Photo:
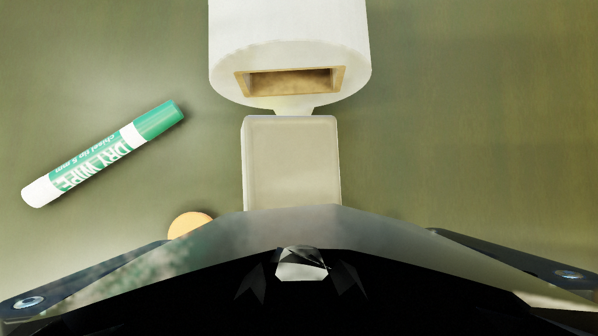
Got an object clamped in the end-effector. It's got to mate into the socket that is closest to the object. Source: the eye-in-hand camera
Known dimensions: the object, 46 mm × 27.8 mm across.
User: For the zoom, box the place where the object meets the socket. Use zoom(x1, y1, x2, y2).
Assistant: zoom(180, 30, 390, 240)
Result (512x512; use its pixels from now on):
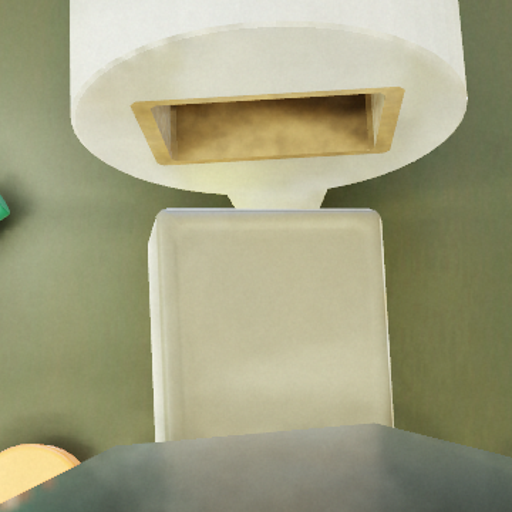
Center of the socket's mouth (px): (270, 129)
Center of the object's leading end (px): (259, 222)
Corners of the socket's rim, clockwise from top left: (149, 106), (386, 92), (374, 149), (172, 161)
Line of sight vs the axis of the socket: 66 deg
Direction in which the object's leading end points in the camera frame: [-0.05, -1.00, 0.07]
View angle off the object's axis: 78 deg
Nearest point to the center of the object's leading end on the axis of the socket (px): (275, 217)
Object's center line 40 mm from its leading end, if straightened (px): (268, 408)
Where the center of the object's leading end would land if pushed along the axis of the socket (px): (255, 135)
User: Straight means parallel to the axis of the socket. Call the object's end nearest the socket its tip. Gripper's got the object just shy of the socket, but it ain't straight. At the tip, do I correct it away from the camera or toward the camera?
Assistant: Away
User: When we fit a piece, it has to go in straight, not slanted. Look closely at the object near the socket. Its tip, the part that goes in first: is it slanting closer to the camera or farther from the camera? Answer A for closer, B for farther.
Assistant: A
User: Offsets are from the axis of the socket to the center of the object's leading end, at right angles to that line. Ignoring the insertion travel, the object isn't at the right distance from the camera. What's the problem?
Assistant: It's too far from the camera.
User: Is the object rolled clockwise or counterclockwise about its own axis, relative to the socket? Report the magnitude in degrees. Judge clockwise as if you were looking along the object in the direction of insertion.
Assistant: Clockwise, 14 deg
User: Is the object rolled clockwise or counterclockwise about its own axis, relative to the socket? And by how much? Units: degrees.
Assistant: Clockwise, 14 deg
